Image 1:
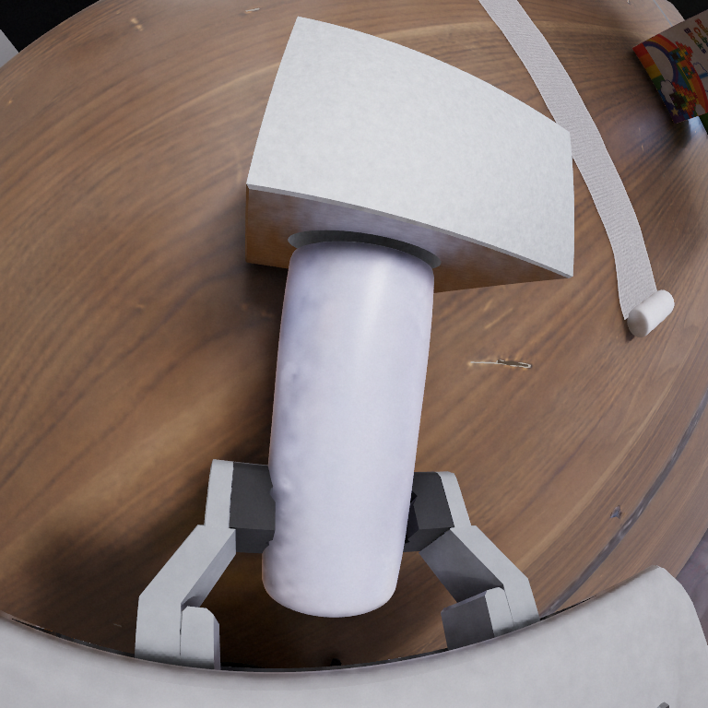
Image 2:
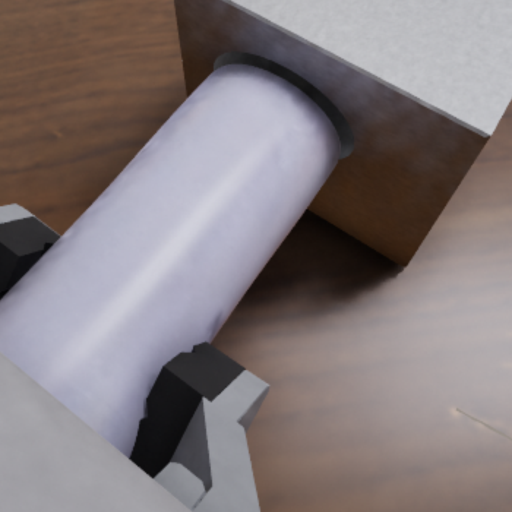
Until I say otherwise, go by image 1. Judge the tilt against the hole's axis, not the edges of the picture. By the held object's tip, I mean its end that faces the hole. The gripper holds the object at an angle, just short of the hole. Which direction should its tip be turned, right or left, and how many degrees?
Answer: Right, 2 degrees
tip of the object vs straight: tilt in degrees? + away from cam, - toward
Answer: +6°
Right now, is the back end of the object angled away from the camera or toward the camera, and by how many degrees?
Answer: Toward the camera, 6 degrees
